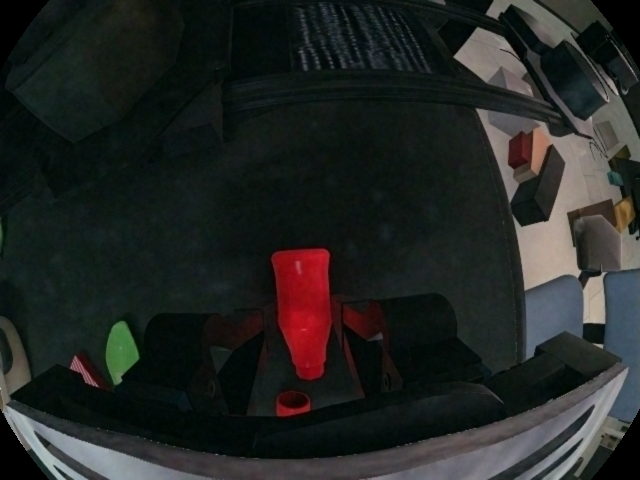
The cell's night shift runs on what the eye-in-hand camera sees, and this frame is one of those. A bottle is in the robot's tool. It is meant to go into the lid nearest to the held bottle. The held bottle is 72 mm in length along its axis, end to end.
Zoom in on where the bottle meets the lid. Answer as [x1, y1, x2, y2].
[240, 270, 400, 430]
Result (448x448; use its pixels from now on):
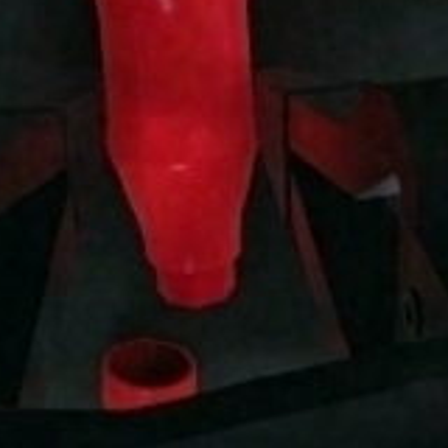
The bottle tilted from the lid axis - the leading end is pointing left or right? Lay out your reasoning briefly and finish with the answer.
Leading end at (196, 287)
50 mm back along its center line: (176, 58)
If it were straight, that would be at (213, 57)
The difference has a component of 36.8 px left
At about 5.27 px/mm, that's 36.8 / 5.27 = 7.0 mm
Its rear end leans asin(7.0 / 50) = 8° that way, so its leading end points right
=> right
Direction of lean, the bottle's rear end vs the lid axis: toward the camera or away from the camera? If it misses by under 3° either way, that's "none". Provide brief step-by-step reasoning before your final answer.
If it were straight, the bottle would be seen about 60° from end-on
It's seen about 59° from end-on
Its rear end leans 60 - 59 = 1° toward the camera, so its leading end points away from the camera
=> none
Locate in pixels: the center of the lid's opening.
(149, 363)
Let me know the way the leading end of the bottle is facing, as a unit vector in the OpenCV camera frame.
[0.07, 1.00, 0.01]
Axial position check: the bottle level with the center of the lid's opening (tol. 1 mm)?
no
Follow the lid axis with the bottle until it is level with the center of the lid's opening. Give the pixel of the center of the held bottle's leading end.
(191, 364)
